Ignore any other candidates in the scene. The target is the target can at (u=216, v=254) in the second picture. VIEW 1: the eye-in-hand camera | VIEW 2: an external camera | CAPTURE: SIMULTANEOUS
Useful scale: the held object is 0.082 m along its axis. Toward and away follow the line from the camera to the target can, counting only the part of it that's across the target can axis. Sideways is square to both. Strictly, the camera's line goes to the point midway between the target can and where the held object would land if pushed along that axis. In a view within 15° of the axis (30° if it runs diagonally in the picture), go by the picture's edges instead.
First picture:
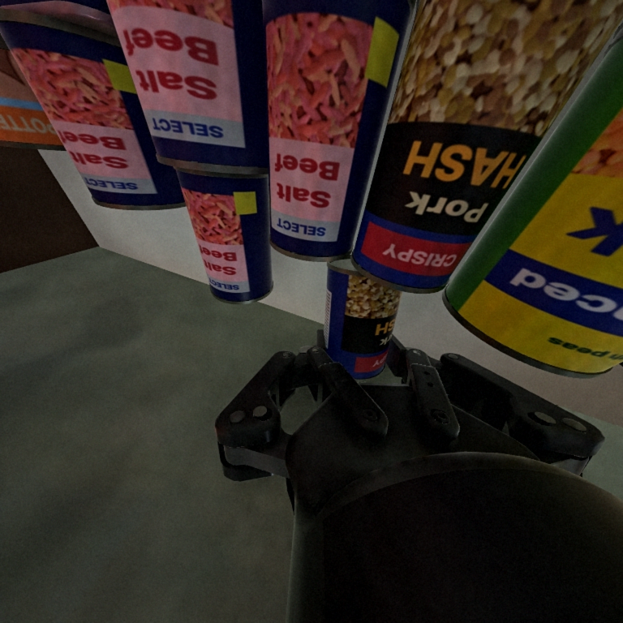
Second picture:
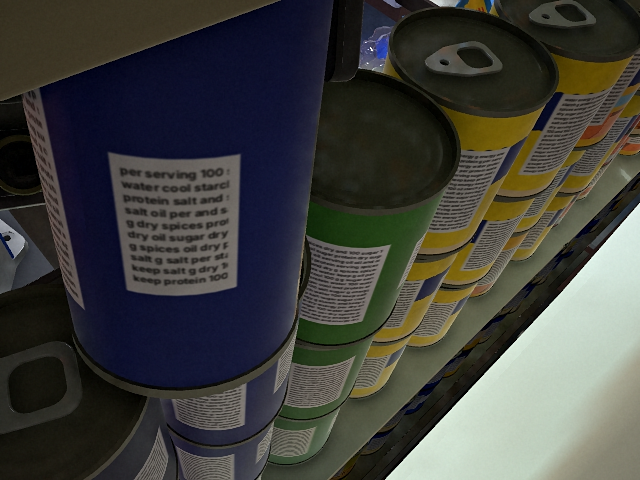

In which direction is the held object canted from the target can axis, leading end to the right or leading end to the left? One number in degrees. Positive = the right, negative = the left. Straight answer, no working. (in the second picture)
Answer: -1
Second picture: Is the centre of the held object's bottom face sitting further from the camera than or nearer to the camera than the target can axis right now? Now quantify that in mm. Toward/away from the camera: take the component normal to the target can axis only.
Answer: 19.9 mm nearer
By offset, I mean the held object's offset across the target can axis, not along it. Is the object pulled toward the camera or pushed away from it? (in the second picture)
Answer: pulled
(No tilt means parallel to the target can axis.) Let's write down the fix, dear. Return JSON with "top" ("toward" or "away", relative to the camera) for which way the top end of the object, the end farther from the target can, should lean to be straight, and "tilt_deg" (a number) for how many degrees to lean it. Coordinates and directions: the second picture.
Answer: {"top": "toward", "tilt_deg": 14}
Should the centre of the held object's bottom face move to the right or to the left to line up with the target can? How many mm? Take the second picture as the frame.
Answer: 7.4 mm right
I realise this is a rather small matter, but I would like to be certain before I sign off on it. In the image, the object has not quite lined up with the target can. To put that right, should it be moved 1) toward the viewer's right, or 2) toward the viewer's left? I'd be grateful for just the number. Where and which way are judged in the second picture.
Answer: 1
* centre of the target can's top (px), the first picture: (396, 267)
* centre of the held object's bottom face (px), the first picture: (366, 262)
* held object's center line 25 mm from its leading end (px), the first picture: (361, 296)
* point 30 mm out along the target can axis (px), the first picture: (379, 307)
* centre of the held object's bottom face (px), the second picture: (189, 307)
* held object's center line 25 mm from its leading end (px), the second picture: (185, 224)
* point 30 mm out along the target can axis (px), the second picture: (214, 179)
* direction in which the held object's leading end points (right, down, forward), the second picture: [-0.11, 0.78, 0.61]
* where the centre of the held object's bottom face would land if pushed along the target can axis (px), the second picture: (190, 320)
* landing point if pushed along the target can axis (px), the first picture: (369, 252)
